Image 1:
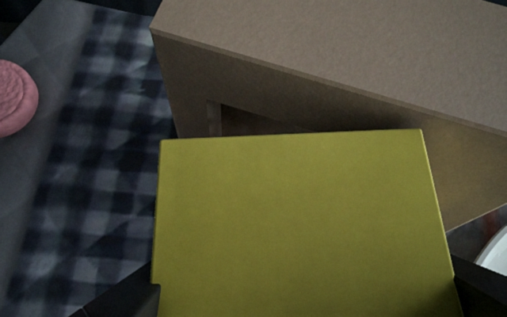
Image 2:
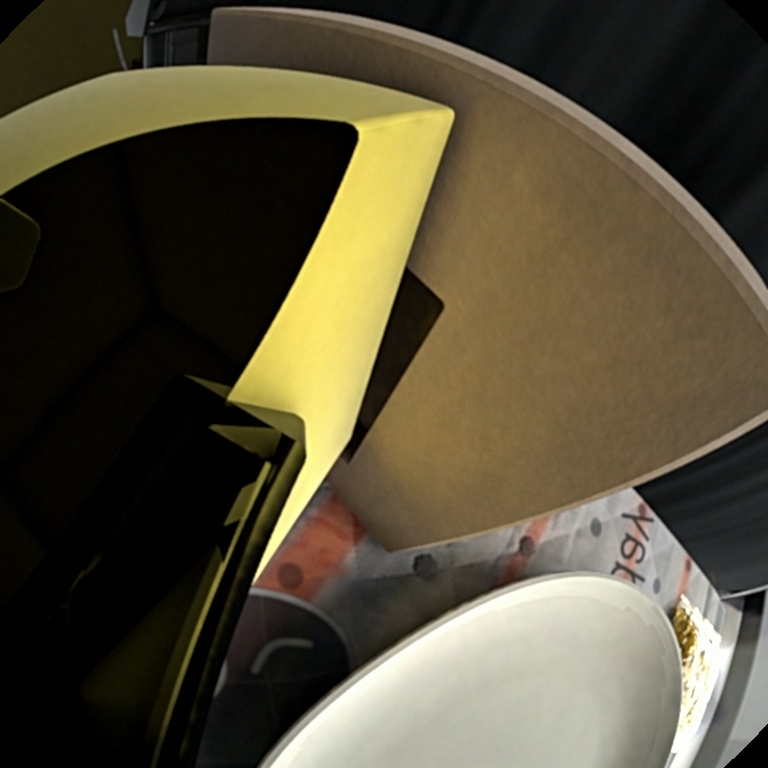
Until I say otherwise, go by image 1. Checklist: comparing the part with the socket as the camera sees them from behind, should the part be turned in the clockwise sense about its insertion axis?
Yes

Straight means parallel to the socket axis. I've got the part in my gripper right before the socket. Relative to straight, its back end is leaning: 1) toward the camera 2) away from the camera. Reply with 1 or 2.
1

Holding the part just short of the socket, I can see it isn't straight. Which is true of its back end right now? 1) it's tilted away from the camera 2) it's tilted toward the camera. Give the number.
2

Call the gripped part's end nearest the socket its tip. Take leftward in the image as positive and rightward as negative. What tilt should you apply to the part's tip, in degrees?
-19°

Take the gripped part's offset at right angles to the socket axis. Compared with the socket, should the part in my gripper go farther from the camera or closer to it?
It should go farther from the camera.
